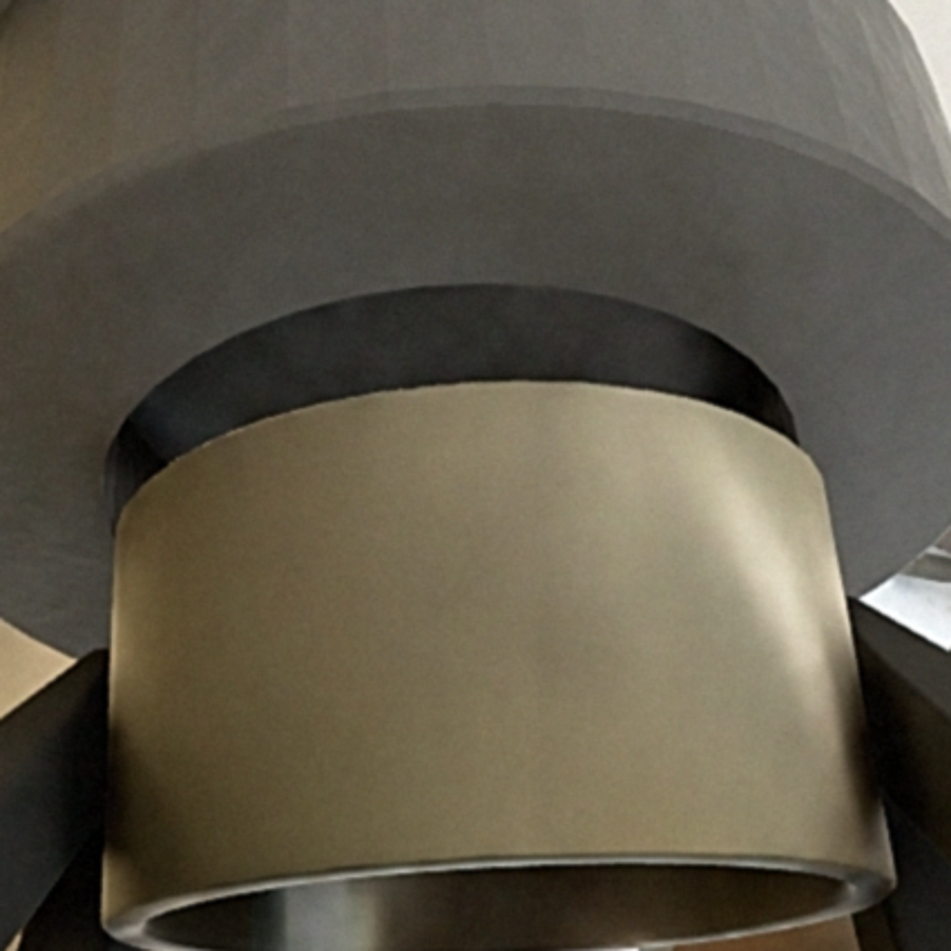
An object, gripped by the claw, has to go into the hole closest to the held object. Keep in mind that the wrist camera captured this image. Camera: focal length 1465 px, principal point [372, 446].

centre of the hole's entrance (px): [448, 505]
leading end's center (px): [466, 538]
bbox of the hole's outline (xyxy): [101, 285, 796, 654]
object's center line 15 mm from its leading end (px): [480, 722]
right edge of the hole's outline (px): [795, 478]
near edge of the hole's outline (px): [429, 285]
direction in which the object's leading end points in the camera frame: [-0.04, -0.91, 0.42]
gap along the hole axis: 5.4 mm
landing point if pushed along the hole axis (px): [462, 481]
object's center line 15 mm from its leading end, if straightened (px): [481, 712]
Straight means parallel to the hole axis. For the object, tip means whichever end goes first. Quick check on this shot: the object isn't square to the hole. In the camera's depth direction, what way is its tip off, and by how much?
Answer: Toward the camera, 9°
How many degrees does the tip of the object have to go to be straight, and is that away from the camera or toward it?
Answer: 9°, away from the camera
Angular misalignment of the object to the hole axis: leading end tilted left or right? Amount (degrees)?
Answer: 1 degree right
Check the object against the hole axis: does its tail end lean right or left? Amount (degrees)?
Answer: 1 degree left
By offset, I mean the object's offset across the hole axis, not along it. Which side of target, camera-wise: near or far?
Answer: Near.
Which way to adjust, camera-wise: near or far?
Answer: Far.
